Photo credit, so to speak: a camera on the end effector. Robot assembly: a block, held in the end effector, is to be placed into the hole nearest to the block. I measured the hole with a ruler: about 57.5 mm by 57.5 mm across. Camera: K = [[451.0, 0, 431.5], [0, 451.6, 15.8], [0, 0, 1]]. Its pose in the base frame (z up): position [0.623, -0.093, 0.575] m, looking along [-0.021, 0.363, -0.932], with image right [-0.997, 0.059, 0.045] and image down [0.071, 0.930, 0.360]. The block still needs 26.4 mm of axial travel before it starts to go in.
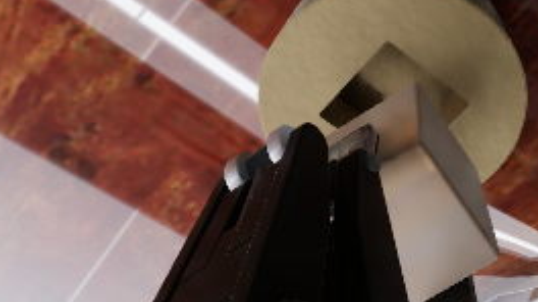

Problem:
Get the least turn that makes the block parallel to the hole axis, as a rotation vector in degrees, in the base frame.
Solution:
[-9, 1, 0]

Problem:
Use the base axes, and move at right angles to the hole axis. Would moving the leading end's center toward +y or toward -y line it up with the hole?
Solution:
-y

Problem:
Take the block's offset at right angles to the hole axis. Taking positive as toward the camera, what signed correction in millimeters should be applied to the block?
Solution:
+9 mm

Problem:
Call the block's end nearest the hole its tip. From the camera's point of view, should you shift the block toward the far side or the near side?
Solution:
The near side

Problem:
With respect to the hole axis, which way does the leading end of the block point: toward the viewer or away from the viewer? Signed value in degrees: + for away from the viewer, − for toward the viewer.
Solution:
+9

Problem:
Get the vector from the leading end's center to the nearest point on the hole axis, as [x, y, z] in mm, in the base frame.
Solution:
[2.1, -9.1, 0.0]

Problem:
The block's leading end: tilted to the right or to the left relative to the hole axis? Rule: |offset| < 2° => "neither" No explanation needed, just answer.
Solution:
neither

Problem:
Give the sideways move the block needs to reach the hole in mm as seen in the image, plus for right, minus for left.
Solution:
-3 mm

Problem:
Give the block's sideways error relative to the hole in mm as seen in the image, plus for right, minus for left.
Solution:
+3 mm

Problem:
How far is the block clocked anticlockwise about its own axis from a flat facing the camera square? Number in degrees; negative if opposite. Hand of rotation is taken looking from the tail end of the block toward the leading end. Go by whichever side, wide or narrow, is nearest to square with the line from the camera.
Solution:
+34

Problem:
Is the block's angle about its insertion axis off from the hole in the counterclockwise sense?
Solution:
No.

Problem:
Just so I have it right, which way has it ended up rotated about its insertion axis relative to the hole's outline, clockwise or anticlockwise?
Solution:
Clockwise
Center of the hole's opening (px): [394, 109]
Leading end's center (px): [398, 155]
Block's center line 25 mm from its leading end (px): [397, 185]
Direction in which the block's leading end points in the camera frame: [-0.06, -0.22, 0.97]
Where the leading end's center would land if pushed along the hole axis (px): [399, 123]
